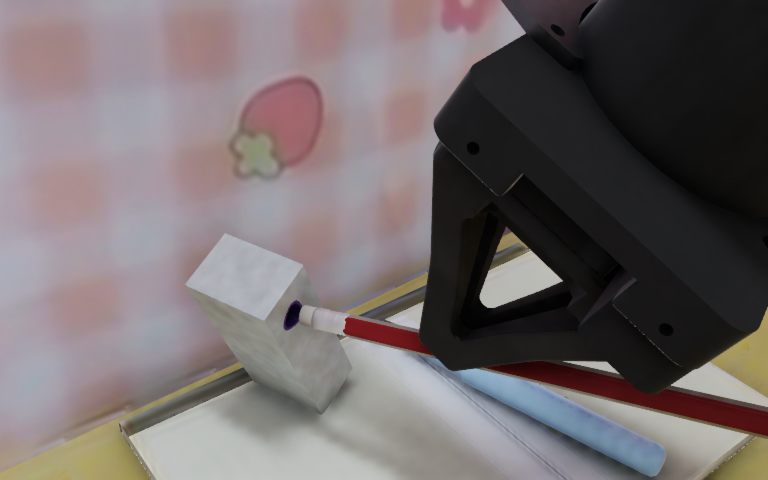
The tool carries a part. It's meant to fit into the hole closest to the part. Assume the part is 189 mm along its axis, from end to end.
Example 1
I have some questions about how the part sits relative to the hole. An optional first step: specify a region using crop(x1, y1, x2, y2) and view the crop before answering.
crop(280, 250, 410, 380)
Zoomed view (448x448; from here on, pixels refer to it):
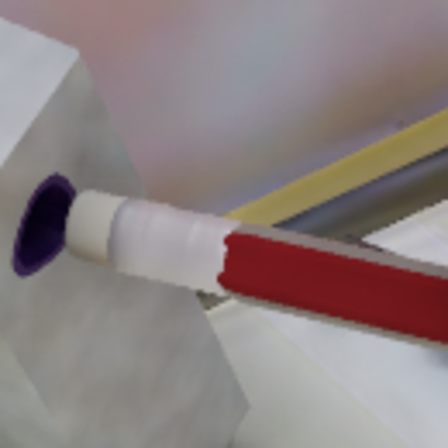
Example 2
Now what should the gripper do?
Tilt the part's rear end 8 degrees toward the bottom of the picture and 9 degrees to the far side, pivoting on its leading end. Shift the part 1.6 mm toward the bottom of the picture and 1.5 mm to the near side. Then push it straight in.
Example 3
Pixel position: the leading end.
(82, 223)
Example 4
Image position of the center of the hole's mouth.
(46, 225)
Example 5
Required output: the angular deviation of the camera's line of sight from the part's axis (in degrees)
53 degrees
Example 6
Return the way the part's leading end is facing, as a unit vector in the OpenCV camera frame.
[-0.83, -0.13, 0.54]
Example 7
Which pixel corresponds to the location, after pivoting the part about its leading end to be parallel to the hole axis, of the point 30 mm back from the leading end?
(344, 337)
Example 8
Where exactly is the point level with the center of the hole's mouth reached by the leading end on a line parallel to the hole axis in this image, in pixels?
(59, 213)
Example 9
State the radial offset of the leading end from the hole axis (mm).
2.2 mm
